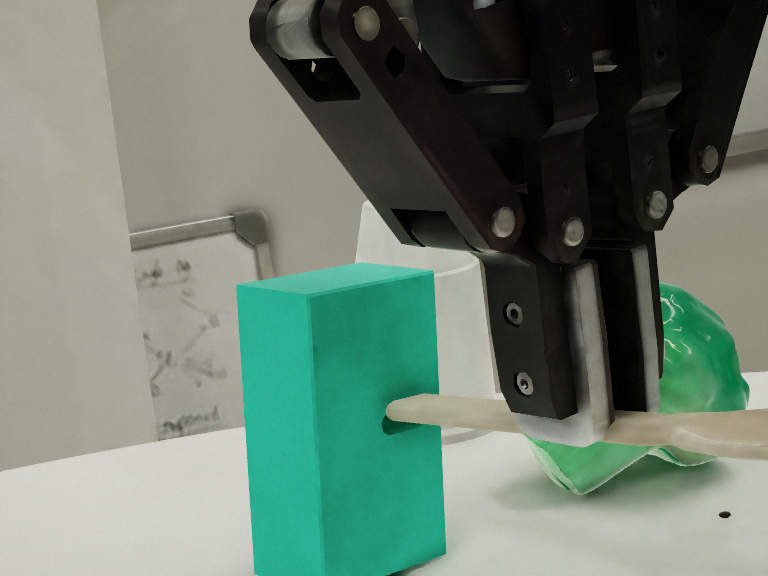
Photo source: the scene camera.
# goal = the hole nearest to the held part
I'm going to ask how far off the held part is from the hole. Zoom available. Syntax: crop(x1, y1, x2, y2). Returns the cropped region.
crop(320, 260, 520, 460)
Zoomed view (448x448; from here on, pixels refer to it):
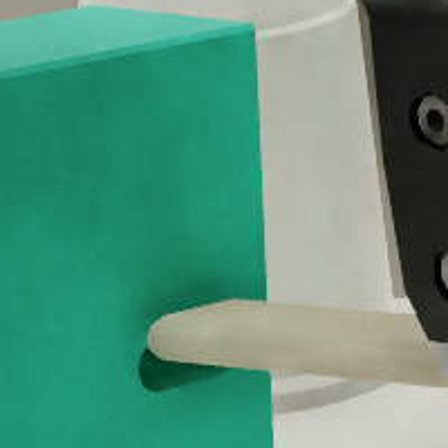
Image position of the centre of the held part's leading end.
(193, 328)
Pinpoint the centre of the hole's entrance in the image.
(190, 357)
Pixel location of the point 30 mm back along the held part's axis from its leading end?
(397, 344)
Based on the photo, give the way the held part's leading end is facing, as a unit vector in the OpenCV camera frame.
[-0.65, 0.00, 0.76]
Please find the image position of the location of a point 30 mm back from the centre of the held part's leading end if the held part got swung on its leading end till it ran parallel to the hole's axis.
(406, 371)
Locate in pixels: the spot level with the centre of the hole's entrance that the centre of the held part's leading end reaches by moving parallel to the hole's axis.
(180, 326)
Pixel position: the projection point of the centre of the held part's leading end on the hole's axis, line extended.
(204, 360)
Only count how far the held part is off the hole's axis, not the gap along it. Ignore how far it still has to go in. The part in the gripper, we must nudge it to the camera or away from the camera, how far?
Away from the camera, 2 mm.
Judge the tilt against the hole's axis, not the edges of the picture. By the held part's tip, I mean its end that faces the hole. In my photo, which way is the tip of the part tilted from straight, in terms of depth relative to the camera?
Away from the camera
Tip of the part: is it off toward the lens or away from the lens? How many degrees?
Away from the lens, 4°
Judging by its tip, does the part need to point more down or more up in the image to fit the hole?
up
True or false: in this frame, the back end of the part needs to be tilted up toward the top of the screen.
False
